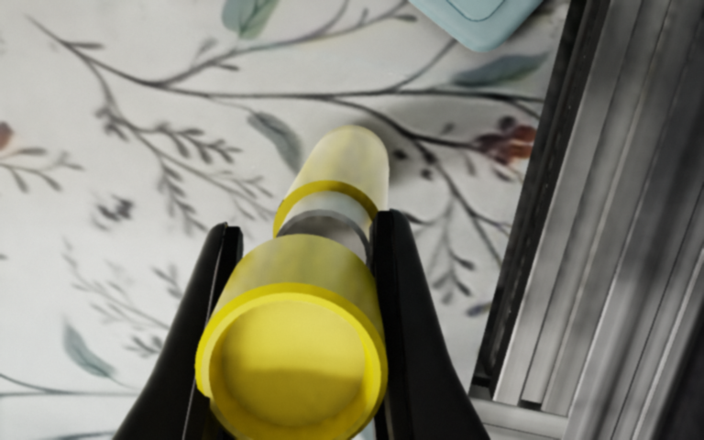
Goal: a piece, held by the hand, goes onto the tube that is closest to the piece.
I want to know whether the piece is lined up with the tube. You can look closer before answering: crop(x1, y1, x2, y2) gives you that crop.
crop(110, 130, 390, 410)
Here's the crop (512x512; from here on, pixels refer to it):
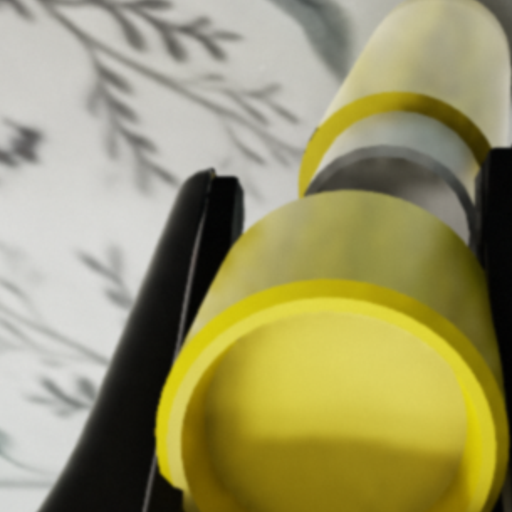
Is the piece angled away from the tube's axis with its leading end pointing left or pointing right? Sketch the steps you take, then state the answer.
Leading end at [351, 328]
20 mm back along its center line: [334, 435]
If it were straight, that would be at [316, 439]
The difference has a component of 15.7 px right
At about 13.55 px/mm, that's 15.7 / 13.55 = 1.2 mm
Its tail end leans asin(1.2 / 20) = 3° that way, so its leading end points left
Final answer: left
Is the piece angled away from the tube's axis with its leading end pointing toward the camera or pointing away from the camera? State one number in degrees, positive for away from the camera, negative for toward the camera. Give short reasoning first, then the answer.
Leading end at [351, 328]
20 mm back along its center line: [334, 435]
If it were straight, that would be at [316, 439]
The difference has a component of 8.2 px toward the camera
At about 12.05 px/mm, that's 8.2 / 12.05 = 0.7 mm
Its tail end leans asin(0.7 / 20) = 2° that way, so its leading end points away from the camera
Final answer: +2
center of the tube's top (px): [386, 236]
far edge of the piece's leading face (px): [312, 453]
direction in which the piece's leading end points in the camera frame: [0.00, -0.27, 0.96]
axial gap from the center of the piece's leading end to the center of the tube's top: 24.4 mm
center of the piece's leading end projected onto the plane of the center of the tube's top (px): [381, 235]
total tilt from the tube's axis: 4°
